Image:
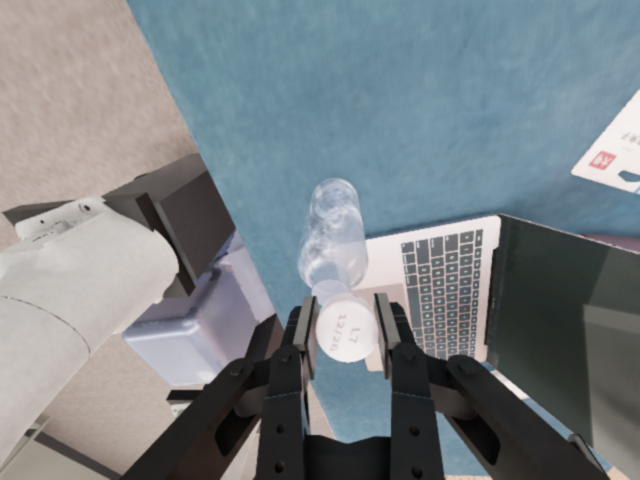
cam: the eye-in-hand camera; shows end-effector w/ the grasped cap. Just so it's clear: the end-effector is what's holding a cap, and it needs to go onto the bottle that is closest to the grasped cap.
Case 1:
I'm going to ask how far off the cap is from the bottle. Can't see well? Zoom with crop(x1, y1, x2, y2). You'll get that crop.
crop(270, 220, 420, 370)
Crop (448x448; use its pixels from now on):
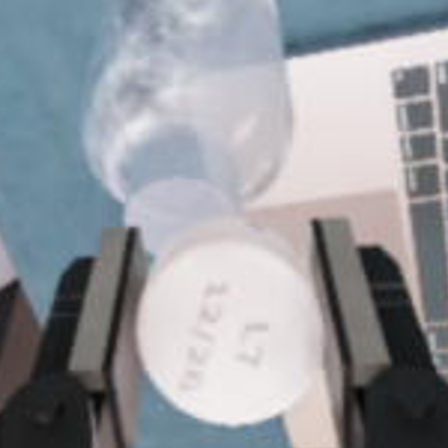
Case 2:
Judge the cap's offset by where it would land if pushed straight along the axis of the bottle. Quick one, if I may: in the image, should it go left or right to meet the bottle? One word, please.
left
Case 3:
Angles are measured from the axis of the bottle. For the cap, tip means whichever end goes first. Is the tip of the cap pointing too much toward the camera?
No
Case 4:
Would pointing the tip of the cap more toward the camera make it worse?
No
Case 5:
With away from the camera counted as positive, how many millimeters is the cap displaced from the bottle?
-6 mm
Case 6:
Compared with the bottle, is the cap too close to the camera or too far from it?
Too close
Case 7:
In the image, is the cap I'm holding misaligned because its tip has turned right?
Yes
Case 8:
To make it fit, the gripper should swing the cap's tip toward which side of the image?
Left
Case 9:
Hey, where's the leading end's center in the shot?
x=229, y=300
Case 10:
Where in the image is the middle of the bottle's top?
x=181, y=221
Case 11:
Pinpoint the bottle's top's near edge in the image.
x=180, y=176
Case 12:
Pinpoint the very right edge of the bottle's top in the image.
x=239, y=222
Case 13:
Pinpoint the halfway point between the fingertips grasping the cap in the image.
x=227, y=284
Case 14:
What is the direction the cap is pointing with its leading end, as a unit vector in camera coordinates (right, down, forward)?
[0.12, -0.03, 0.99]
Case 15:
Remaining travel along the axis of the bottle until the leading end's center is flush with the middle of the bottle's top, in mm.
27 mm
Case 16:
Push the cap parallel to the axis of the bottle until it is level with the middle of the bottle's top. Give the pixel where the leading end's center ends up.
x=227, y=203
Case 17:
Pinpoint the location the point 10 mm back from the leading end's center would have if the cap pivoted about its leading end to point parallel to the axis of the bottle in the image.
x=230, y=345
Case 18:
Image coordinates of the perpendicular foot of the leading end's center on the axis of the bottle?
x=176, y=318
